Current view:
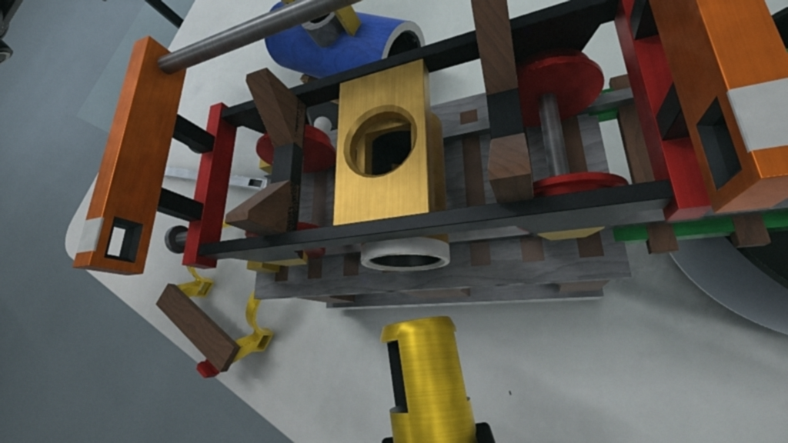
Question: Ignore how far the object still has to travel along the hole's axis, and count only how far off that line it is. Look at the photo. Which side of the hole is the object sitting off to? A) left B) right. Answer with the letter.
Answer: B

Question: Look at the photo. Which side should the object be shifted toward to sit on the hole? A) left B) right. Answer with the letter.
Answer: A

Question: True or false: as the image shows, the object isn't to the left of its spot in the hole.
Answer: True

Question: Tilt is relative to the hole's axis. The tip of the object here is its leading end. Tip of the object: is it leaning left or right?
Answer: Left.

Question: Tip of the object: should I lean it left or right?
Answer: Right.

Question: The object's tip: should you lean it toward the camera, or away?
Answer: toward
